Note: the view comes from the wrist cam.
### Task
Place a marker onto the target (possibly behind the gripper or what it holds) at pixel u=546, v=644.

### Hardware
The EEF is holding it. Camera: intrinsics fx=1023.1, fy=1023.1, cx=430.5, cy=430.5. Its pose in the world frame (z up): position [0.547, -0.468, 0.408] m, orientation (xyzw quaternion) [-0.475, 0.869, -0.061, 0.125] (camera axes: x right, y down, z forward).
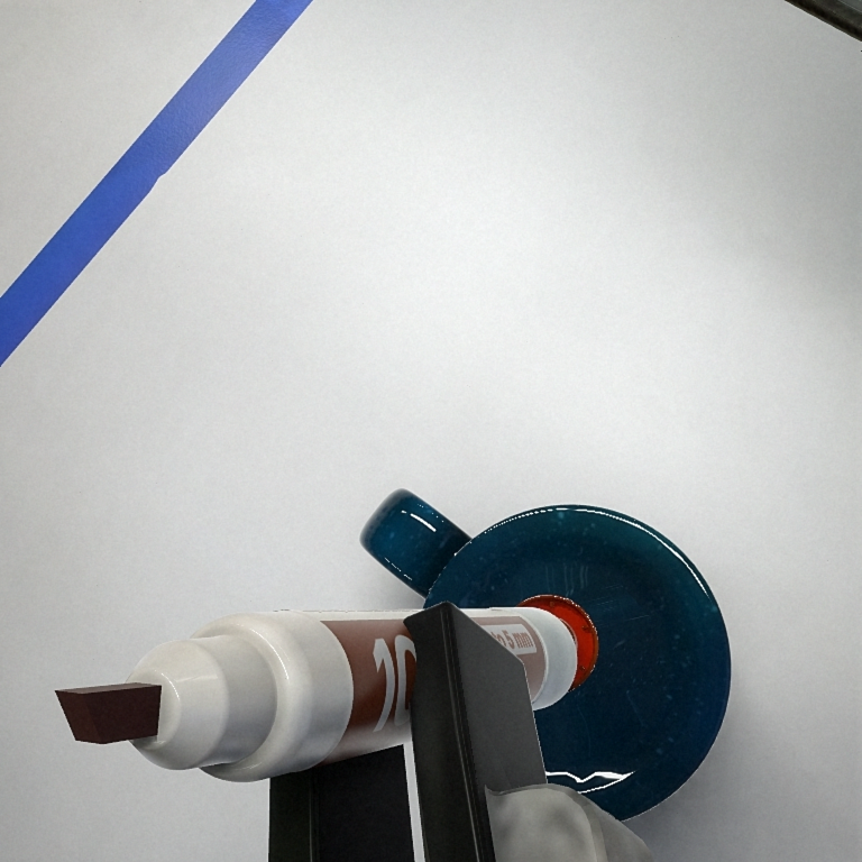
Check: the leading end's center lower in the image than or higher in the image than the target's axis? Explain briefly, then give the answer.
Leading end at [529, 657], target at [546, 644]
Gap along the axis ≈ 4.0 mm
Pushed straight on, it lands at [531, 658]
Its miss has a component of 14.0 px toward the bottom of the picture
Scale that way ≈ 5.51 px/mm
Offset = 14.0 / 5.51 = 2.5 mm
Final answer: lower

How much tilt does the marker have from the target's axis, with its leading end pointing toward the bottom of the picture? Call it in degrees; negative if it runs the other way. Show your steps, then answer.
Leading end at [529, 657]
50 mm back along its center line: [408, 673]
If it were straight, that would be at [505, 653]
The difference has a component of 20.4 px toward the bottom of the picture
At about 7.51 px/mm, that's 20.4 / 7.51 = 2.7 mm
Its rear end leans asin(2.7 / 50) = 3° that way, so its leading end points toward the top of the picture
Final answer: -3

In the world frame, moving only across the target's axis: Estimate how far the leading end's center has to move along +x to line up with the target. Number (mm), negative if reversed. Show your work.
Move right ≈ 2.9 mm, along [-0.52, -0.85, 0.00]
Move toward the bottom of the picture ≈ -2.5 mm, along [-0.85, 0.52, 0.00]
x: 2.9 × -0.52 + -2.5 × -0.85 = 0.6 mm
Final answer: 0.6

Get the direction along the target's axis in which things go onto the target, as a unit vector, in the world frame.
[0.00, 0.00, -1.00]

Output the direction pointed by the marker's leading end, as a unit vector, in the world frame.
[-0.10, -0.26, -0.96]

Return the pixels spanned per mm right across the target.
5.4
